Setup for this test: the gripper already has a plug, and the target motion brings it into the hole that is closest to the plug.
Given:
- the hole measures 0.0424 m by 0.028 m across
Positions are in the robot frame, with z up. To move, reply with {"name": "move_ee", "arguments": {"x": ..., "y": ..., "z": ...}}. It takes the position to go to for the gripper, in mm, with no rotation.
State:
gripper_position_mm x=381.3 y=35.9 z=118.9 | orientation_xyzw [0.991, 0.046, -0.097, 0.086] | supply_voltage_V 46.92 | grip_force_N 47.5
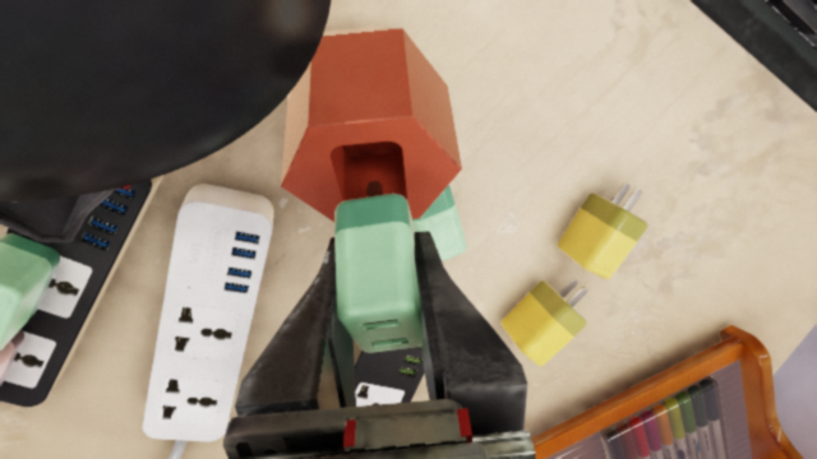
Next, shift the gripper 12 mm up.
{"name": "move_ee", "arguments": {"x": 381.3, "y": 35.9, "z": 130.9}}
